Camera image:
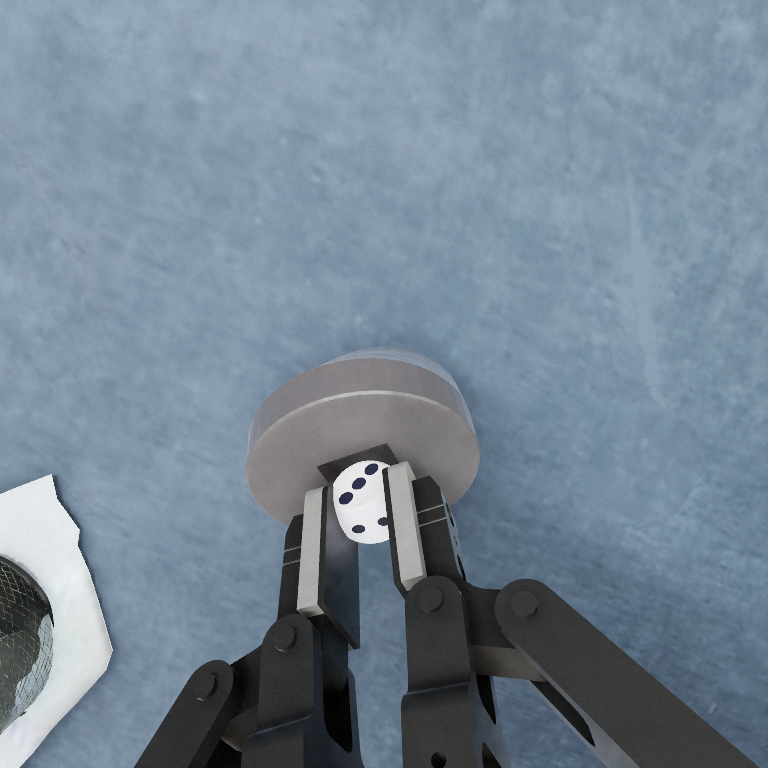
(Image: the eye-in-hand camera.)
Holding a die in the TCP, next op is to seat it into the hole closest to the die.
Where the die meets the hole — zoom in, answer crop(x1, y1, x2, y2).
crop(270, 340, 460, 530)
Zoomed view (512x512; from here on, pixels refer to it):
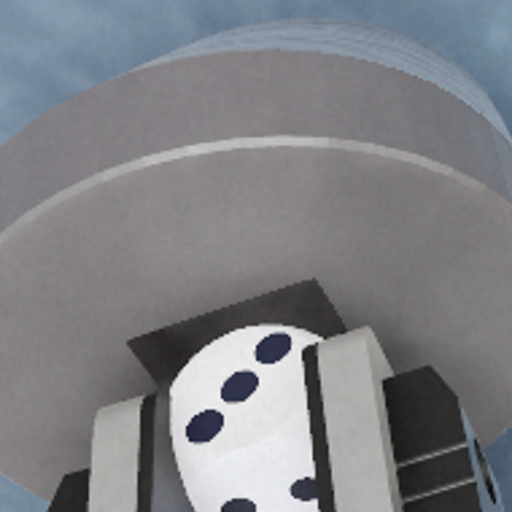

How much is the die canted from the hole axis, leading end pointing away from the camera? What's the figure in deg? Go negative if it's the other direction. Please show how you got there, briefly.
If it were straight, the die would be seen about 53° from end-on
It's seen about 47° from end-on
Its rear end leans 53 - 47 = 6° toward the camera, so its leading end points away from the camera
Answer: 6

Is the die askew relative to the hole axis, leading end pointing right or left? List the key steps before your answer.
Leading end at [267, 377]
10 mm back along its center line: [270, 449]
If it were straight, that would be at [276, 454]
The difference has a component of 5.2 px left
At about 9.68 px/mm, that's 5.2 / 9.68 = 0.5 mm
Its rear end leans asin(0.5 / 10) = 3° that way, so its leading end points right
Answer: right

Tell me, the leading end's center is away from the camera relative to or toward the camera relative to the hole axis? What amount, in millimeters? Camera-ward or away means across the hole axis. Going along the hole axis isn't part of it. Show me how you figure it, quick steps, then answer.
Leading end at [267, 377], hole at [257, 365]
Gap along the axis ≈ 5.0 mm
Pushed straight in, it lands at [263, 340]
Its miss has a component of 24.4 px toward the camera
Scale that way ≈ 5.53 px/mm
Offset = 24.4 / 5.53 = 4.4 mm
Answer: 4.4 mm toward

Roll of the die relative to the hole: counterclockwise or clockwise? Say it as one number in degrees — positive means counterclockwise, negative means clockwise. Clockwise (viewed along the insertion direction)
0

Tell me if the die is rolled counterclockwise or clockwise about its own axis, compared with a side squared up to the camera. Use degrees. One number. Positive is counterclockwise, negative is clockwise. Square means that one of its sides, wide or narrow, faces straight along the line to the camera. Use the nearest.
21

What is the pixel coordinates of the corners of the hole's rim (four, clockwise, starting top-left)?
[123, 341], [315, 276], [382, 388], [205, 445]

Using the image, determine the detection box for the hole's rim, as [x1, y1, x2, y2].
[123, 276, 382, 445]

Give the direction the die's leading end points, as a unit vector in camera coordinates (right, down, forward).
[-0.05, -0.61, 0.79]

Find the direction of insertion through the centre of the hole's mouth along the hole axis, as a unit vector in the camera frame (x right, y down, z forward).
[-0.11, -0.69, 0.72]

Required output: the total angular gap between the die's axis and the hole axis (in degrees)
7
